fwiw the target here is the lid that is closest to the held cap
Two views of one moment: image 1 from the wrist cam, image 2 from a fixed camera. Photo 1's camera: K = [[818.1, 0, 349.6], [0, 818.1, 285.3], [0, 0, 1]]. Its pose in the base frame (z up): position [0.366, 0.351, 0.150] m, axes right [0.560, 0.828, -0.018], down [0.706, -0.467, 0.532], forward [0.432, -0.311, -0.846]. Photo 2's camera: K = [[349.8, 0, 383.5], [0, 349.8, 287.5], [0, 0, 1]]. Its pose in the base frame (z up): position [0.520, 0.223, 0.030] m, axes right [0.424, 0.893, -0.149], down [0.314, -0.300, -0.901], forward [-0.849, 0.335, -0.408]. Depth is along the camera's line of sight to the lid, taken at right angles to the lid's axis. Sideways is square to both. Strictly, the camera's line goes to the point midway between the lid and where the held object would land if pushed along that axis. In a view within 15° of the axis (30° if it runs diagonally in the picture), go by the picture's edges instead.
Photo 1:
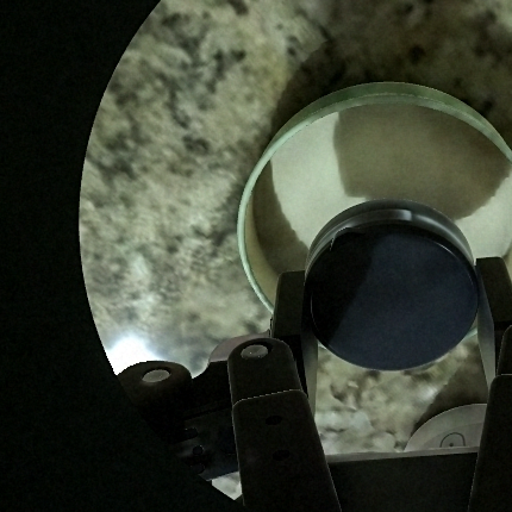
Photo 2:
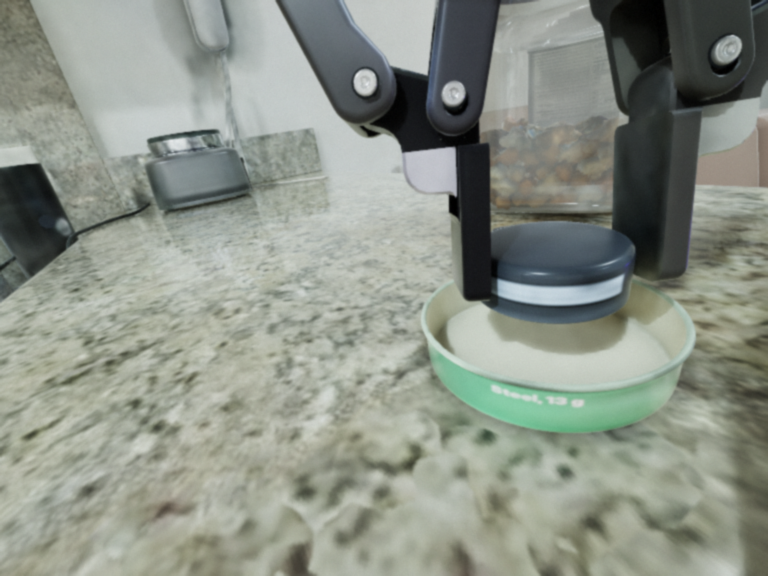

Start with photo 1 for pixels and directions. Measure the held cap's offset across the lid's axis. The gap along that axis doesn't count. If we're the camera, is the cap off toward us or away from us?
away from us

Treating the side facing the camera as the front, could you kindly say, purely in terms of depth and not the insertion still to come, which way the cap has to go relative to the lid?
Toward the front

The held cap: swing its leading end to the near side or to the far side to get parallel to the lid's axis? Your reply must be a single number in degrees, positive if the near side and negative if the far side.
-1
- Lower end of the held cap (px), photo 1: (389, 272)
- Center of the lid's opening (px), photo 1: (386, 241)
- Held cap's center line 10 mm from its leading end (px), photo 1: (390, 295)
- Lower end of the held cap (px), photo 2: (545, 287)
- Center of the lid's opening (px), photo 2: (539, 306)
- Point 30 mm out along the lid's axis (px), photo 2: (542, 211)
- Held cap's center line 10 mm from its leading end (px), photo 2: (547, 255)
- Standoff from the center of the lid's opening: 8 mm
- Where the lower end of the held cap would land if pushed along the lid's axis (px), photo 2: (544, 312)
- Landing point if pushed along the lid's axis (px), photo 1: (388, 254)
